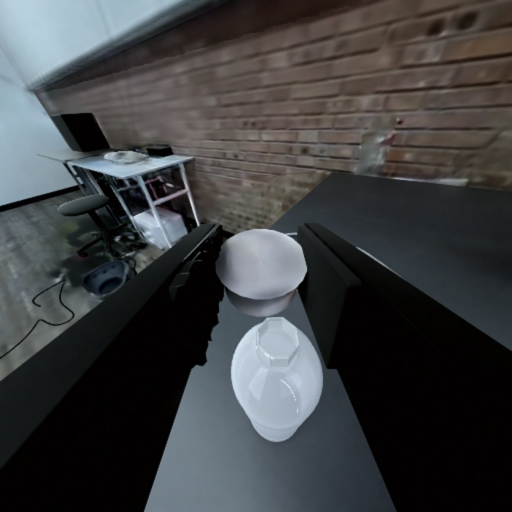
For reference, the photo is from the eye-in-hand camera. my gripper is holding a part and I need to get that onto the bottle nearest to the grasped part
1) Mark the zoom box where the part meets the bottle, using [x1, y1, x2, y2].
[160, 210, 350, 400]
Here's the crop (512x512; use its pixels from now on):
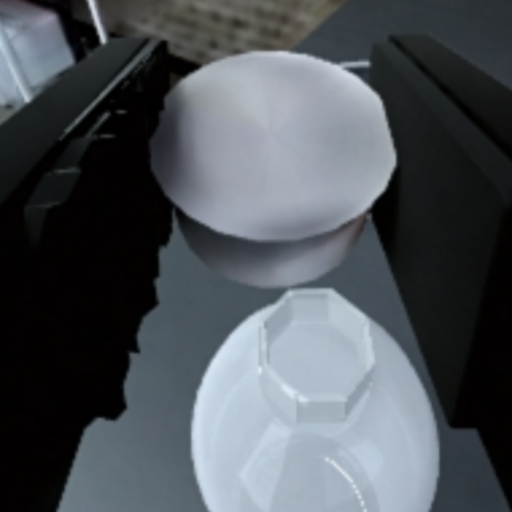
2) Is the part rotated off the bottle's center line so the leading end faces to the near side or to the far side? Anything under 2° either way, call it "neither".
far side
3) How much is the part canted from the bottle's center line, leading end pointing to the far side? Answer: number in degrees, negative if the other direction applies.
+7
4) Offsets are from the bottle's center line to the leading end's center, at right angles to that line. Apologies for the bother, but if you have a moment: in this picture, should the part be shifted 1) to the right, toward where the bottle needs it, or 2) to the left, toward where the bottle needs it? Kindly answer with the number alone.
1
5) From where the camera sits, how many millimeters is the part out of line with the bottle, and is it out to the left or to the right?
7.9 mm, to the left
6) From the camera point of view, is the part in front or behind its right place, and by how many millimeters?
Behind, 3.4 mm
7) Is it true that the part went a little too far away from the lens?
Yes
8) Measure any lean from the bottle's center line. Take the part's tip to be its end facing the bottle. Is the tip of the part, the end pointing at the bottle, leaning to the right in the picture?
No
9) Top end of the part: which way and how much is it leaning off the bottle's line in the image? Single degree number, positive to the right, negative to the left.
3°
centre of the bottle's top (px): [314, 339]
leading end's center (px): [270, 195]
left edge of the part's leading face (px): [176, 193]
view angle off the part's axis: 34°
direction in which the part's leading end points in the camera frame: [0.01, 0.67, 0.74]
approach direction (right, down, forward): [0.06, 0.76, 0.65]
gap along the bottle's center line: 44.5 mm
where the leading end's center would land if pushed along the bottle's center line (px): [279, 324]
